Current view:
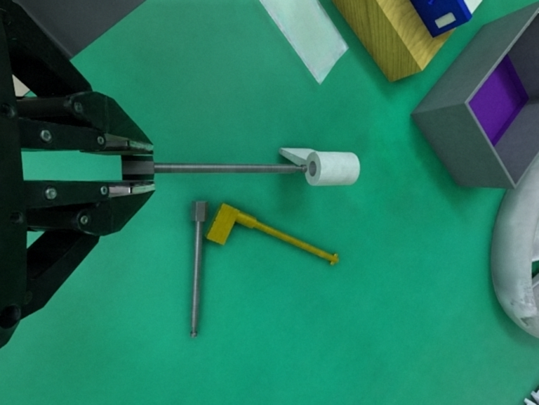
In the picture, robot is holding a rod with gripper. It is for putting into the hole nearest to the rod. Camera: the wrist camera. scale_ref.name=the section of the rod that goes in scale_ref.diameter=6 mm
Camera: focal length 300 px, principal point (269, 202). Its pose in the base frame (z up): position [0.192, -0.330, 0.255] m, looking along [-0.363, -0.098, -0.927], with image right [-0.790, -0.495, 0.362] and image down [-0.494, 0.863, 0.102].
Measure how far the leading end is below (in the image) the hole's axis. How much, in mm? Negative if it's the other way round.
0.0
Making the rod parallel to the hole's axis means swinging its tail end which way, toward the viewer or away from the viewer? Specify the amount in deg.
away, 5°
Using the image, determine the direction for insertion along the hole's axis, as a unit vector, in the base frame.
[-0.85, -0.53, 0.00]
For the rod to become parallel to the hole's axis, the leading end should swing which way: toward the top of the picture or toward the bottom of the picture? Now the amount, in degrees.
0°
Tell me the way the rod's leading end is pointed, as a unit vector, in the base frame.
[-0.85, -0.53, -0.10]
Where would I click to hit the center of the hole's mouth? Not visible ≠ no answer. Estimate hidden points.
(312, 168)
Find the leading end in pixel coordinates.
(305, 168)
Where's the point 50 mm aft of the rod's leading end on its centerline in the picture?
(239, 168)
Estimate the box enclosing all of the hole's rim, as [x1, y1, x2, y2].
[308, 160, 316, 176]
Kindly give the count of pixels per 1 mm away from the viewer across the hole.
0.7
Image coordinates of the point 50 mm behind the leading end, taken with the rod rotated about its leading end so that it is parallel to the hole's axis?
(237, 168)
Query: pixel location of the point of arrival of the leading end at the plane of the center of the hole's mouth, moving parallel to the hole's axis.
(313, 168)
